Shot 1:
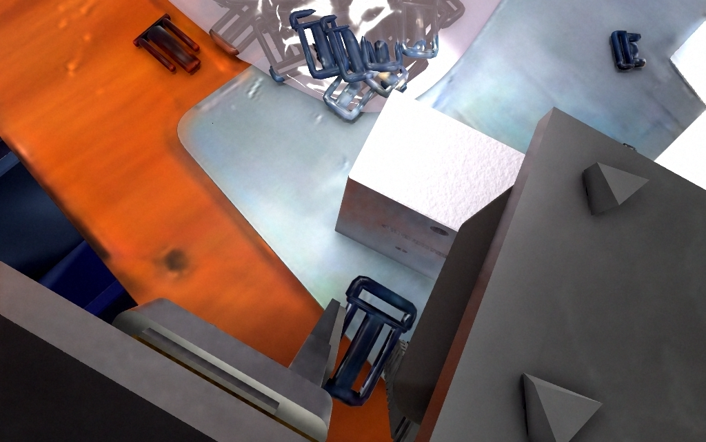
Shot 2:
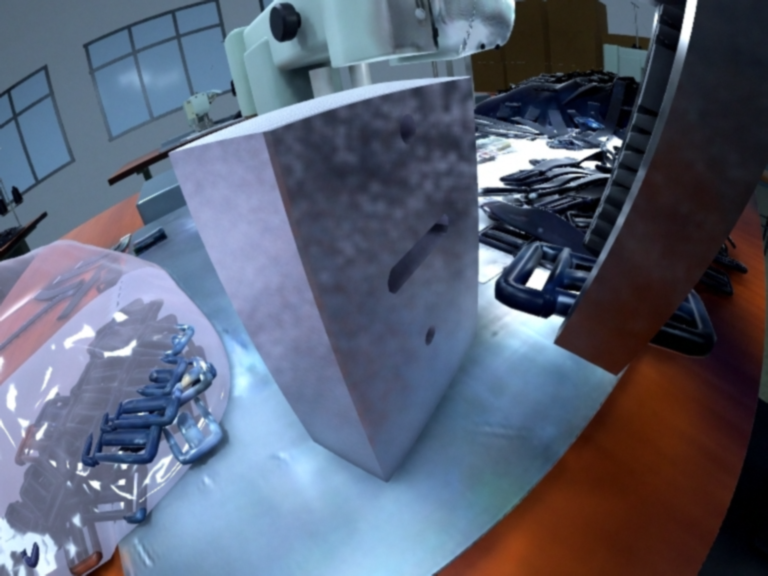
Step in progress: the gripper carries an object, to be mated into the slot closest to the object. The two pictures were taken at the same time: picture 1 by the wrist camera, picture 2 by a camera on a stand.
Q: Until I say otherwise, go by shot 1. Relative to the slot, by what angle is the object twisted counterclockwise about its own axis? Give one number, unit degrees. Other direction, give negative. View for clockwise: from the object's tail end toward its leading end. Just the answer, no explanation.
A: -11
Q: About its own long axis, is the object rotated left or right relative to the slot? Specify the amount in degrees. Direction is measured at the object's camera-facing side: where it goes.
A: right, 11 degrees
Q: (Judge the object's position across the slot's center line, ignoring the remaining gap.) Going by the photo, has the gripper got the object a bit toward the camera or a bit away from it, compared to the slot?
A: A bit toward the camera, 2.3 mm.
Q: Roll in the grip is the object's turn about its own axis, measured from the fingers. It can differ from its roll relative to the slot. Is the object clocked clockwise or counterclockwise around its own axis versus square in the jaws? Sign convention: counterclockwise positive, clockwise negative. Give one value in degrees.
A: -12
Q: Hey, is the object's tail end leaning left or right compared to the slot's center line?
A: left
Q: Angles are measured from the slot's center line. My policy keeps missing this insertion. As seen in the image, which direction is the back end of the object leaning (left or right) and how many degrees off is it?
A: Left, 3 degrees
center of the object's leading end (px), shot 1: x=390, y=289
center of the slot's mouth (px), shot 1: x=416, y=242
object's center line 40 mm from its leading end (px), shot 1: x=338, y=387
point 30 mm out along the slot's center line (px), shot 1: x=385, y=311
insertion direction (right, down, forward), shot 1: [0.44, -0.88, 0.20]
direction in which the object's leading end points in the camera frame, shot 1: [0.49, -0.85, 0.19]
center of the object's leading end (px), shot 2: x=511, y=265
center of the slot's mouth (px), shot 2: x=422, y=249
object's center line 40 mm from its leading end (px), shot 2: x=692, y=318
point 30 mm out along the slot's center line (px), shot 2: x=548, y=275
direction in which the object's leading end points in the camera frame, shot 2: [-0.81, -0.26, 0.53]
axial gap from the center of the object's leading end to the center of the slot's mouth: 22.0 mm
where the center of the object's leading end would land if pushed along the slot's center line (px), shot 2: x=417, y=246
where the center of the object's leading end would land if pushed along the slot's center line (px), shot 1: x=413, y=239
